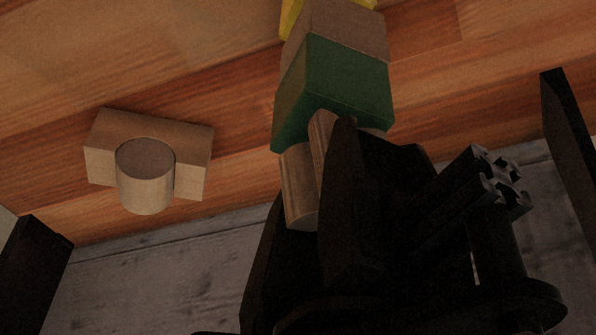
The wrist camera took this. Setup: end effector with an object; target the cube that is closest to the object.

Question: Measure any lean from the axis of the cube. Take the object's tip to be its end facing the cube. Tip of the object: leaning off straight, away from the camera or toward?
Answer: Toward

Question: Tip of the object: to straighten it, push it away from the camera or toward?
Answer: Away

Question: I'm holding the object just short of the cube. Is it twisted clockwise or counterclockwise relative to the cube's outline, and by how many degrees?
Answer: Clockwise, 6.8 degrees.

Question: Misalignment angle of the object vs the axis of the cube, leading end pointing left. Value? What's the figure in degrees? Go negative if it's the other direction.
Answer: +8.8
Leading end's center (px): (330, 145)
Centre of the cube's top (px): (330, 137)
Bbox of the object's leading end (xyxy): [275, 106, 388, 177]
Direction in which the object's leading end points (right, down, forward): [-0.12, -0.79, 0.61]
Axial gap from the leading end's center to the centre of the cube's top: 3.6 mm
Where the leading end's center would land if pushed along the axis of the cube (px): (330, 136)
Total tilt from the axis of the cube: 9.8 degrees
